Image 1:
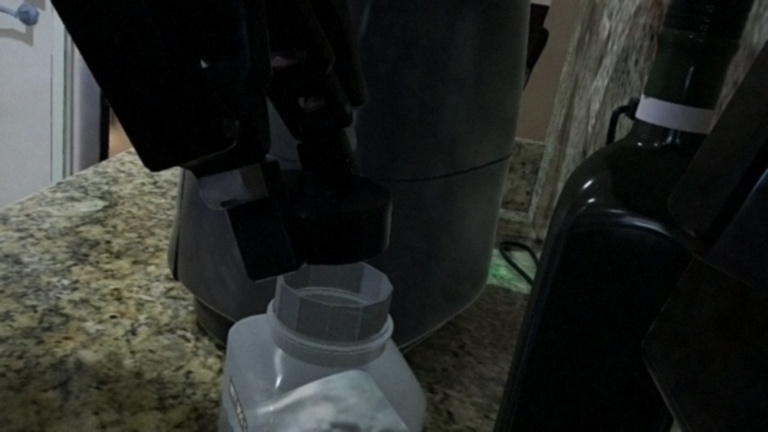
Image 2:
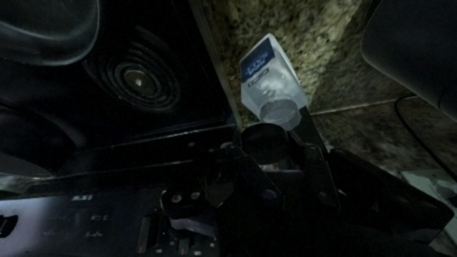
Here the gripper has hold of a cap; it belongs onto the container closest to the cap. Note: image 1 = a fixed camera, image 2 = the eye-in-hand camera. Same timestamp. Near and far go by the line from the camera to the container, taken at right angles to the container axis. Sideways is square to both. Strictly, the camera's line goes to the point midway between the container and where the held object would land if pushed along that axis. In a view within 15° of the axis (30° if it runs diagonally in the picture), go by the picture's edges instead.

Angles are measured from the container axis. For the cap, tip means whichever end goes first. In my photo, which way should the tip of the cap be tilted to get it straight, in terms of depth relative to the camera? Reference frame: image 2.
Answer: Toward the camera
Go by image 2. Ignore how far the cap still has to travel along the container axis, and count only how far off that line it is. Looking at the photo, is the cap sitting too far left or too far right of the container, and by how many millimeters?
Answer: Too far left, 25.0 mm
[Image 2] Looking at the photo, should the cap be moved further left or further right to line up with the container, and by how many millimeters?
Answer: Further right, 25.0 mm
